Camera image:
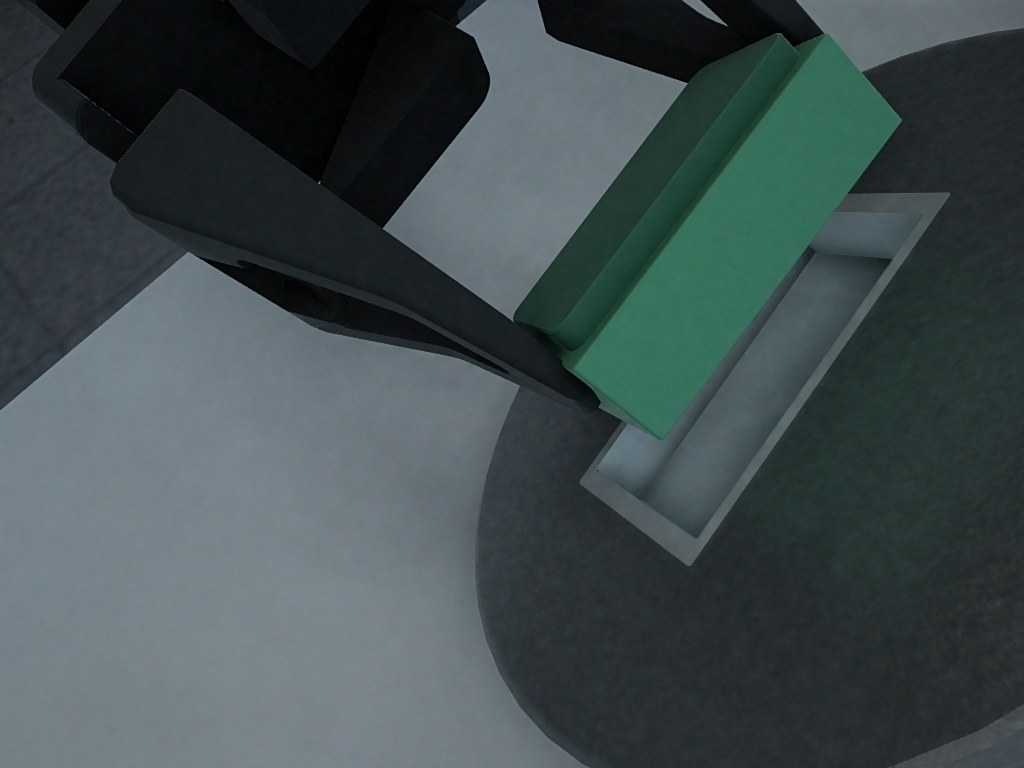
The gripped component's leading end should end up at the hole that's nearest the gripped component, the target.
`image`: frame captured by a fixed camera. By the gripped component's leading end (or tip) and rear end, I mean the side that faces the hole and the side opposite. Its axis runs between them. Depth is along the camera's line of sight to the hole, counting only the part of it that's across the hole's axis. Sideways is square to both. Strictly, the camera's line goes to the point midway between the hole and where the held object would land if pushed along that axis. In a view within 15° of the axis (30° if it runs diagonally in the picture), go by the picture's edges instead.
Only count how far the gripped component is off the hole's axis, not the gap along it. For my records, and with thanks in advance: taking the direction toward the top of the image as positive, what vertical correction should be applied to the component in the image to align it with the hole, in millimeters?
-8.2 mm
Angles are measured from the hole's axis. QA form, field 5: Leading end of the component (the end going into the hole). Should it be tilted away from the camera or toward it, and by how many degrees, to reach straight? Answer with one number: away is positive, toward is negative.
7°
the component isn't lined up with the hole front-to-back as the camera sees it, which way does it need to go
back, away from the camera
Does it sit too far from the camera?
No.
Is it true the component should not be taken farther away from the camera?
No
